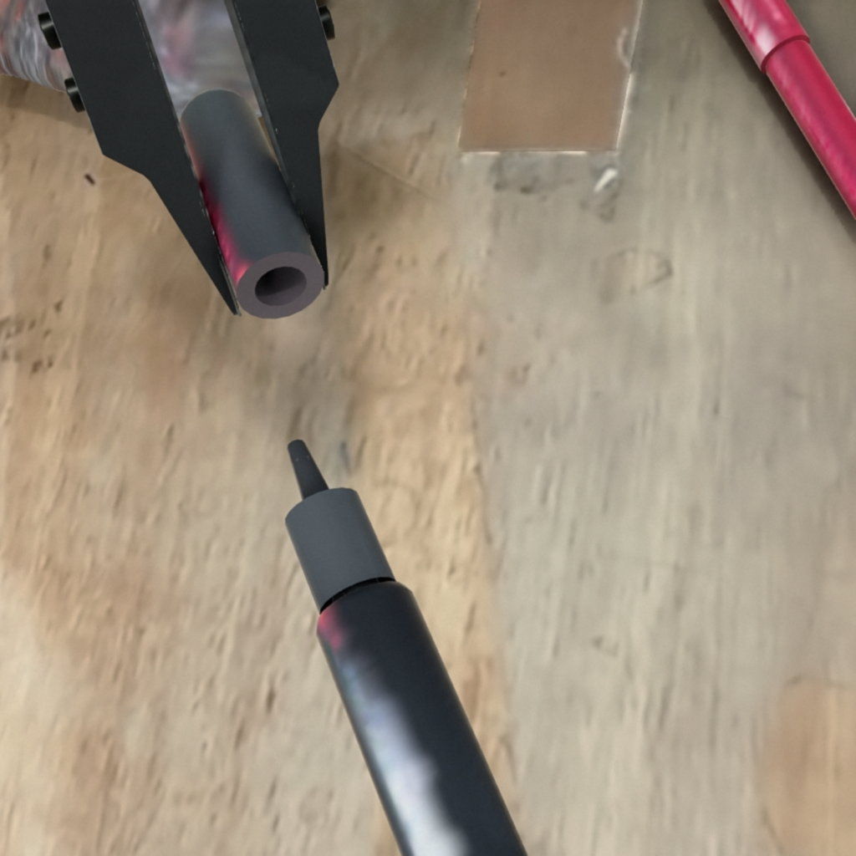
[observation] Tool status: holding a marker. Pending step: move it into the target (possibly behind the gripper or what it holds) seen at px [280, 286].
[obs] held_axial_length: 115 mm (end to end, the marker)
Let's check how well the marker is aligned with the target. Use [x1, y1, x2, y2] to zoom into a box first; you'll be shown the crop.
[0, 170, 420, 590]
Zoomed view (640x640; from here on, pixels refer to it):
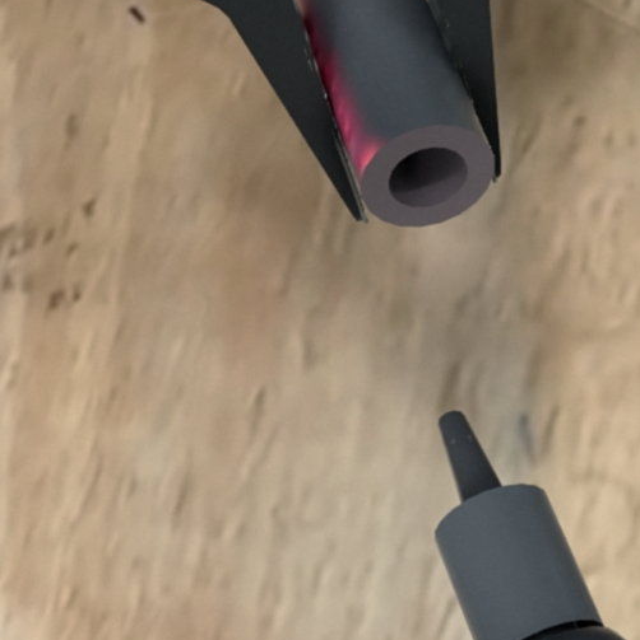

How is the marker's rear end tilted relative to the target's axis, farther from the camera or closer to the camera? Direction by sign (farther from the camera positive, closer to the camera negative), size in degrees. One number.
4

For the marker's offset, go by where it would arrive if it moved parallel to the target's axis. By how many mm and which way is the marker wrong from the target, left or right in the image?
6.6 mm left

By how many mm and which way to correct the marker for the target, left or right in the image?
6.6 mm right

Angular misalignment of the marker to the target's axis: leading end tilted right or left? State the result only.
left

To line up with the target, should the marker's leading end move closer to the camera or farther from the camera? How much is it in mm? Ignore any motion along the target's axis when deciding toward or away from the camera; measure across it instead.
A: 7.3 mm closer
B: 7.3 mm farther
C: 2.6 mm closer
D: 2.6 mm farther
C

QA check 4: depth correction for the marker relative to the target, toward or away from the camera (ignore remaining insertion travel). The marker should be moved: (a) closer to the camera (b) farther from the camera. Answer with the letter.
a

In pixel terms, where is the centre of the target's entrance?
(428, 177)

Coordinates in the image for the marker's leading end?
(450, 417)

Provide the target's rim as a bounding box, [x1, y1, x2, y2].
[388, 147, 467, 207]

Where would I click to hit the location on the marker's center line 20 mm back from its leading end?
(519, 584)

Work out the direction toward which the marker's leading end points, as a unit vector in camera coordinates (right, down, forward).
[-0.39, -0.79, 0.47]

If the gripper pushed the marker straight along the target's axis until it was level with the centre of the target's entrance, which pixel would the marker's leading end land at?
(377, 212)
